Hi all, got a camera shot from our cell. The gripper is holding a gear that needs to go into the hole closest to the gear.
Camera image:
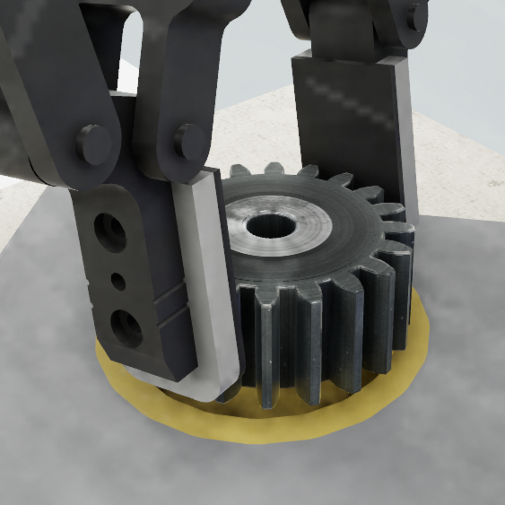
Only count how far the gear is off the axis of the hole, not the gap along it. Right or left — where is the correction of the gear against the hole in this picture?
Left

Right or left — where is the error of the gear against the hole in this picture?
Right

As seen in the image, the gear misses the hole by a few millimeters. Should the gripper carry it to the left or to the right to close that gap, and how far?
To the left, 1.9 mm

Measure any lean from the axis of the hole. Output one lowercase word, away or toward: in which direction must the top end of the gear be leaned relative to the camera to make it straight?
toward

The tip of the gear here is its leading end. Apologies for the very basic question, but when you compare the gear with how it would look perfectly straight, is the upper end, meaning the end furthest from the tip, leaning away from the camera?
Yes

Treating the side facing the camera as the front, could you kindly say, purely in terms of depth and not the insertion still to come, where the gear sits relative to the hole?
In front of it

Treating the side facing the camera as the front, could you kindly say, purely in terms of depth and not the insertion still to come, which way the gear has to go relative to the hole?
Toward the back

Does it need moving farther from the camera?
Yes.
